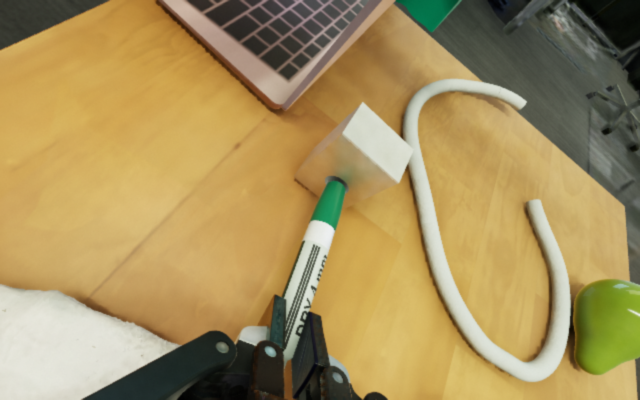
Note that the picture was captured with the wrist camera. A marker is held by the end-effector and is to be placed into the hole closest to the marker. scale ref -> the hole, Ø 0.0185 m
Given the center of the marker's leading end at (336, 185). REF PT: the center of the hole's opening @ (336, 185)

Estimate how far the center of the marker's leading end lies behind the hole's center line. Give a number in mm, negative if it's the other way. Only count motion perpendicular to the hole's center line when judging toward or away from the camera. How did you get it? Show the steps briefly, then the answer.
Leading end at (336, 185), hole at (336, 185)
Gap along the axis ≈ 1.7 mm
Pushed straight in, it lands at (337, 184)
Its miss has a component of 1.4 px toward the viewer
Scale that way ≈ 0.8 px/mm
Offset = 1.4 / 0.8 = 1.7 mm
Final answer: -1.7

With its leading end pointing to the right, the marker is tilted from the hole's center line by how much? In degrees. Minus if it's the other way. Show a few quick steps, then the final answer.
Leading end at (336, 185)
50 mm back along its center line: (312, 249)
If it were straight, that would be at (302, 244)
The difference has a component of 11.5 px to the right
At about 1.64 px/mm, that's 11.5 / 1.64 = 7.0 mm
Its back end leans asin(7.0 / 50) = 8° that way, so its leading end points to the left
Final answer: -8
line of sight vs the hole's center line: 56°
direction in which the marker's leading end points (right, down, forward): [0.32, -0.80, 0.50]
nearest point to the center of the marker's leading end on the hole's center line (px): (335, 186)
